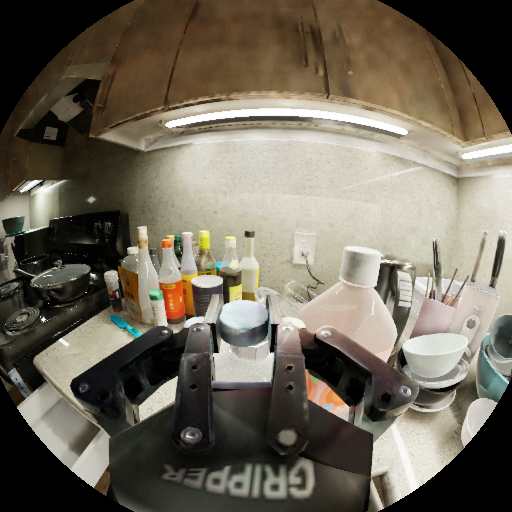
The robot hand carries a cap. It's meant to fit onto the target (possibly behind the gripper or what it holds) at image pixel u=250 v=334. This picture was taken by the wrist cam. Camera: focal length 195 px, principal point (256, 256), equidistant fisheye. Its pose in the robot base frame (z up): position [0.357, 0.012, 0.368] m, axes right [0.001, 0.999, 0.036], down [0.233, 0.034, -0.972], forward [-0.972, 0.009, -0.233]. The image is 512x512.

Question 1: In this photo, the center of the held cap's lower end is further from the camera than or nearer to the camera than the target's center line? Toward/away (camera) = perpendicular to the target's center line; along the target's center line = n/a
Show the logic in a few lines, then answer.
Leading end at (243, 330), target at (250, 334)
Gap along the axis ≈ 2.1 mm
Pushed straight on, it lands at (243, 332)
Its miss has a component of 1.8 px further from the camera
Scale that way ≈ 0.89 px/mm
Offset = 1.8 / 0.89 = 2.0 mm
Final answer: Further

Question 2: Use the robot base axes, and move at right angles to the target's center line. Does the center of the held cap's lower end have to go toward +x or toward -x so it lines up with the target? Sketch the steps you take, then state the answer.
Move to the right ≈ 4.8 mm, along [-0.03, 1.00, 0.00]
Move further from the camera ≈ -2.1 mm, along [-1.00, -0.03, 0.00]
x: 4.8 × -0.03 + -2.1 × -1.0 = 2.0 mm
Final answer: +x

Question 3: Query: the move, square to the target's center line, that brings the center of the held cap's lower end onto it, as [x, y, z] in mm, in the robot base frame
[1.9, 4.9, 0.0]

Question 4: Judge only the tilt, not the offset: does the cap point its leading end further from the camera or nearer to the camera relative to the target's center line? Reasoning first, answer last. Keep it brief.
Leading end at (243, 330)
10 mm back along its center line: (243, 318)
If it were straight, that would be at (243, 317)
The difference has a component of 0.7 px nearer to the camera
At about 0.83 px/mm, that's 0.7 / 0.83 = 0.8 mm
Its tail end leans asin(0.8 / 10) = 5° that way, so its leading end points further from the camera
Final answer: Further

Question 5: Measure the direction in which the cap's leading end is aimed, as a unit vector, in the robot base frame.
[-0.08, 0.00, -1.00]

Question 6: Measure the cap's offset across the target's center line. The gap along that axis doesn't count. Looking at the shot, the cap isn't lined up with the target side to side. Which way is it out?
Left
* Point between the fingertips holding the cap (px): (243, 307)
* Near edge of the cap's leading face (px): (242, 347)
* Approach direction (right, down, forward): [-0.04, 0.97, 0.23]
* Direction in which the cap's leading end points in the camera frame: [-0.03, 0.95, 0.31]
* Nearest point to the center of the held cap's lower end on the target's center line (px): (250, 332)
